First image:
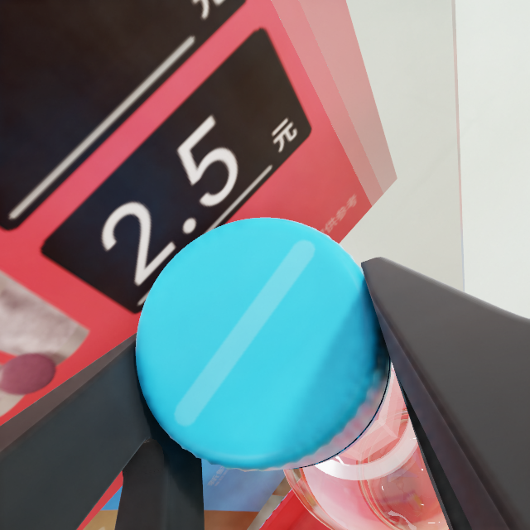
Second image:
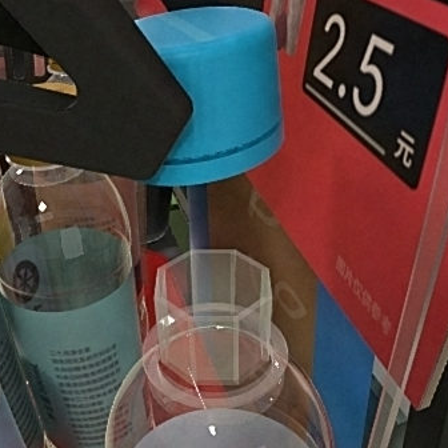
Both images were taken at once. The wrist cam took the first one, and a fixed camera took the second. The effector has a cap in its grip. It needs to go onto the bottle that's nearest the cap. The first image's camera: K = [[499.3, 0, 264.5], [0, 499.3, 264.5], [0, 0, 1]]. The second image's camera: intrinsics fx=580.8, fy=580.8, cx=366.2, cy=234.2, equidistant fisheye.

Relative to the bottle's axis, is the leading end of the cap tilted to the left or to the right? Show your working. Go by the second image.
Leading end at (198, 142)
20 mm back along its center line: (183, 28)
If it were straight, that would be at (202, 27)
The difference has a component of 19.0 px to the left
At about 6.3 px/mm, that's 19.0 / 6.3 = 3.0 mm
Its tail end leans asin(3.0 / 20) = 9° that way, so its leading end points to the right
Answer: Right

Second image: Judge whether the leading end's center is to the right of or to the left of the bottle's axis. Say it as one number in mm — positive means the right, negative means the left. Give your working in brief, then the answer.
Leading end at (198, 142), bottle at (213, 282)
Gap along the axis ≈ 29.1 mm
Pushed straight on, it lands at (199, 278)
Its miss has a component of 13.6 px to the left
Scale that way ≈ 5.06 px/mm
Offset = 13.6 / 5.06 = 2.7 mm
Answer: -2.7

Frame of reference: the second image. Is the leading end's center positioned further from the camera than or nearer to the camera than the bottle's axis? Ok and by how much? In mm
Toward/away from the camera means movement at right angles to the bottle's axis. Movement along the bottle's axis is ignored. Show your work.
The second image: leading end at (198, 142), bottle at (213, 282)
The first image: leading end at (288, 360), bottle at (333, 386)
Let g be the gap along the axis, d the offset away from the second image's camera, and s the offset to the right in the second image
s ≈ -2.7 mm
In the second image it looks 23.7 mm out along the axis: 0.79 g + 0.61 d + 0.01 s = 23.7
In the first image it looks 1.9 mm across the axis (down is positive): 0.98 d - 0.21 s = 1.9
Solving: g = 29.0 mm, d = 1.4 mm
Answer: Further, 1.4 mm
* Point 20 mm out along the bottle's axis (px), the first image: (304, 357)
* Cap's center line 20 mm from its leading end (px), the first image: (247, 331)
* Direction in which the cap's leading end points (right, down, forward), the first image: [0.27, 0.33, 0.90]
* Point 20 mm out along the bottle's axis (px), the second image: (213, 192)
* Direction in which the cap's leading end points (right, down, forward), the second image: [0.00, 0.82, 0.57]
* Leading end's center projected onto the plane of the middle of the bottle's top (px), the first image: (334, 401)
